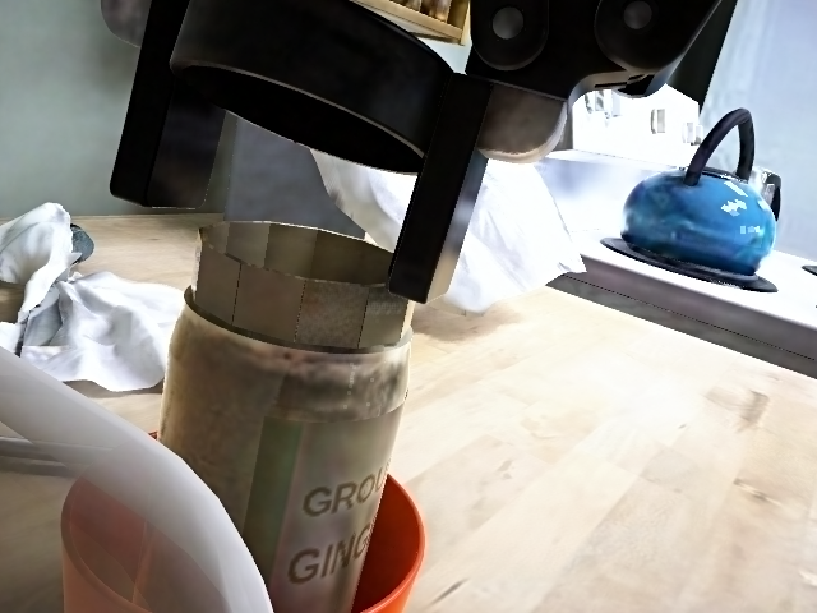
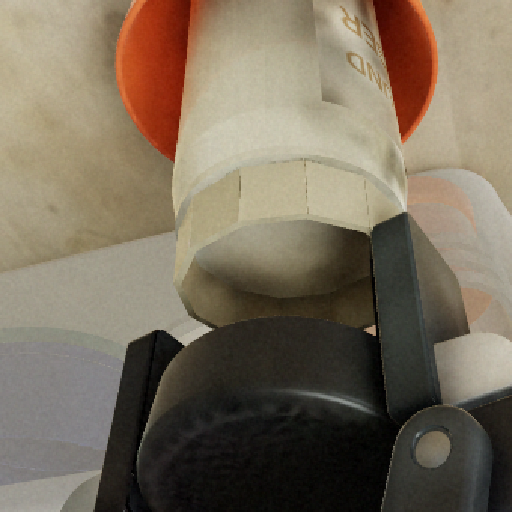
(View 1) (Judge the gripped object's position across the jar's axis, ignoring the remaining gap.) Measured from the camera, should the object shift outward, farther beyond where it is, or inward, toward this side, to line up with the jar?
Outward
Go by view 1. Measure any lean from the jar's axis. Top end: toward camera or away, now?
away
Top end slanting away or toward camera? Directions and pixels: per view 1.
away
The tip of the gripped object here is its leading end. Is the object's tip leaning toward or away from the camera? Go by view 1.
It's leaning toward the camera.
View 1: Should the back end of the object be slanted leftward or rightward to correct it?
It should be slanted leftward.
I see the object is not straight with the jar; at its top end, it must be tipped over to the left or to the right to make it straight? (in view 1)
It must be tipped to the left.
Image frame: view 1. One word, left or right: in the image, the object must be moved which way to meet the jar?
right
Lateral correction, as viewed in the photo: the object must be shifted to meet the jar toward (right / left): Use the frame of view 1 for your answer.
Right
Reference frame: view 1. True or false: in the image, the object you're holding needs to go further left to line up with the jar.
False
